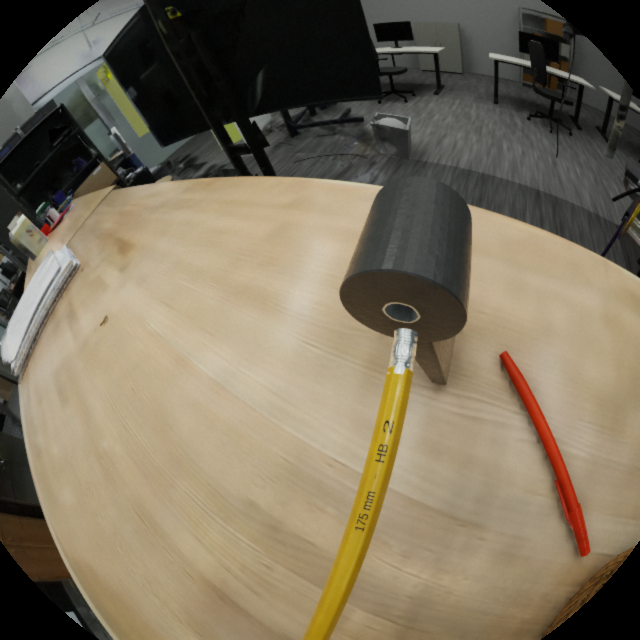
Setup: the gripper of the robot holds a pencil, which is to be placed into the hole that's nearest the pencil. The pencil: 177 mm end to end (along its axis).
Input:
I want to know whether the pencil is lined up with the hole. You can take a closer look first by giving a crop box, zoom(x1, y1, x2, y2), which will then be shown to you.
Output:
zoom(290, 270, 480, 460)
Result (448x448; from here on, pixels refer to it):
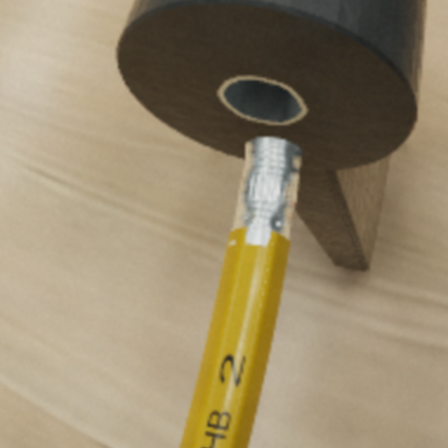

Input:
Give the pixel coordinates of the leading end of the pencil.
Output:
(273, 149)

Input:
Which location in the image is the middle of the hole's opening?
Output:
(262, 101)

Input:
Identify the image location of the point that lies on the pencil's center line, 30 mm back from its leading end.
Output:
(230, 376)

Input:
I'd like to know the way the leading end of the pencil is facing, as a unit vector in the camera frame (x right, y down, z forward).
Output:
[0.26, -0.89, 0.38]

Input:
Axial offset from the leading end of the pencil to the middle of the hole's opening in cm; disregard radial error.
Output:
0.92 cm

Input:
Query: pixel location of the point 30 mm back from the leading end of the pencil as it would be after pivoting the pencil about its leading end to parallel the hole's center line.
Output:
(209, 371)

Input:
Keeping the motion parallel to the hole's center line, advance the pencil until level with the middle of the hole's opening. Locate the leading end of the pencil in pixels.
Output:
(287, 90)

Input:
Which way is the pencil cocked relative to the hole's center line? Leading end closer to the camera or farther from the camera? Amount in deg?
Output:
closer, 1°

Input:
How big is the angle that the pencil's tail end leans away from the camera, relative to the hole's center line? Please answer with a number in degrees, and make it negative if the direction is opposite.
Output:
1

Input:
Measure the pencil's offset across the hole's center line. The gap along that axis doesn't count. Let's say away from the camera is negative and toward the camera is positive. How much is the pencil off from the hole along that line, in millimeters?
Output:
+4.9 mm

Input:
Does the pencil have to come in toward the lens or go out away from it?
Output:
out

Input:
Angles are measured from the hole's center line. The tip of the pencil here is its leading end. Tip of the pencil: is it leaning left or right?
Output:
Left.

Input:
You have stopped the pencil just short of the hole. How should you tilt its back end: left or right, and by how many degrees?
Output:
Left, 5°

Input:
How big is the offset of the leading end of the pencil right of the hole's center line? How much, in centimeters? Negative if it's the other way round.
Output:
0.32

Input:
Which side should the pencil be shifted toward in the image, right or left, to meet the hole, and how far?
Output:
Left, 3.2 mm
